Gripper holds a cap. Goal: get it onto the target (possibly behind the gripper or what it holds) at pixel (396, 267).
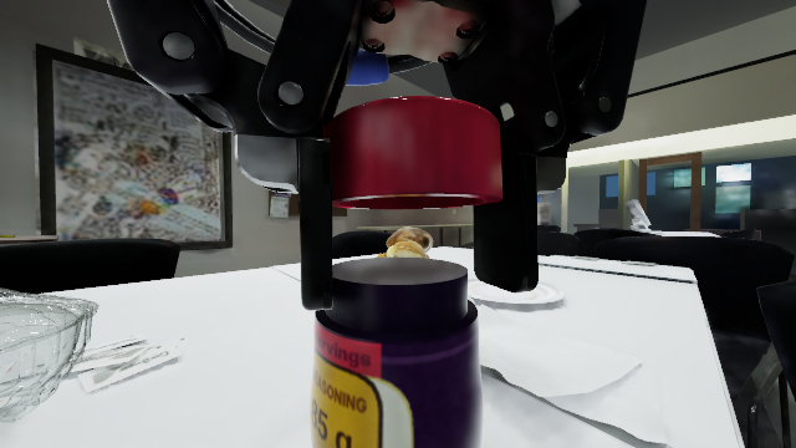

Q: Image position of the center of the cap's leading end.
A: (411, 204)

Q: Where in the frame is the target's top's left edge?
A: (327, 266)

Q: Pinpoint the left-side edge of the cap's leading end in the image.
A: (327, 205)

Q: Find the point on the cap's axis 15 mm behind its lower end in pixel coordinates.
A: (410, 154)

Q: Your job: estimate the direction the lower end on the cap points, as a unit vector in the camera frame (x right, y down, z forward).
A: [0.02, 1.00, -0.01]

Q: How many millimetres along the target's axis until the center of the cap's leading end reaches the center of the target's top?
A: 19.1 mm

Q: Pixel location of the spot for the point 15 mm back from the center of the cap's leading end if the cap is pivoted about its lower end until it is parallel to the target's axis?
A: (411, 153)

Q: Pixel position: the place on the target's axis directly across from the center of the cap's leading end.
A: (396, 204)

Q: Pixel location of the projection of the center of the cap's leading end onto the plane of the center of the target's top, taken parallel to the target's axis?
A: (411, 267)

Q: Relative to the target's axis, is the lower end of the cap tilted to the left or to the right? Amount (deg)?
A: 1° right

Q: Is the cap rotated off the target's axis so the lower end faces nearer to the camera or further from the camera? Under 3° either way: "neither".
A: neither
